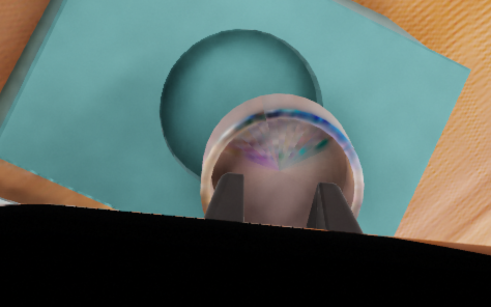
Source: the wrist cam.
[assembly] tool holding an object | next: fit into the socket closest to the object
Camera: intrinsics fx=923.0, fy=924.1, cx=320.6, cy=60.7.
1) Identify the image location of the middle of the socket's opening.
[242, 110]
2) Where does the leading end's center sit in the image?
[278, 167]
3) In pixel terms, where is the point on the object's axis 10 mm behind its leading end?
[281, 184]
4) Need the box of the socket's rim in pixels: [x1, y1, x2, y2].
[160, 29, 322, 192]
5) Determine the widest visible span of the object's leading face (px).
152 px
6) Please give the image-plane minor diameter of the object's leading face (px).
145 px
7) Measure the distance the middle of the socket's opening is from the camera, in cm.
18.1 cm
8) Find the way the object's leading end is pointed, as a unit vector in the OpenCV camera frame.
[-0.10, -0.17, 0.98]
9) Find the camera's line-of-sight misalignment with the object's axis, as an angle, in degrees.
16.6°
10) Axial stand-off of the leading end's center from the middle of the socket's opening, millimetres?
Unclear from nearly end-on: roughly 16 to 35 mm. A side view would settle it.
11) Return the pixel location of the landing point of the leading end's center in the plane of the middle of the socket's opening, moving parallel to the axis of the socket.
[267, 154]
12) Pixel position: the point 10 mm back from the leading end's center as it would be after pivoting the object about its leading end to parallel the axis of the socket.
[285, 175]
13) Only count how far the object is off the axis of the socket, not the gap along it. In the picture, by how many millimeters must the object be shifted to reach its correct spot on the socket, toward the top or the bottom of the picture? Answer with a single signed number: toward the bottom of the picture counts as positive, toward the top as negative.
-9 mm
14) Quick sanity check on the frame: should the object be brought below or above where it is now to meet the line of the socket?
Above
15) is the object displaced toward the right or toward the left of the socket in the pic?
toward the right
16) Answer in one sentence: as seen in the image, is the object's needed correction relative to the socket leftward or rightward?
Its needed correction is leftward.
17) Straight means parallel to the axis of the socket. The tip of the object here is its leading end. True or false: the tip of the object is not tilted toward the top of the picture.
False
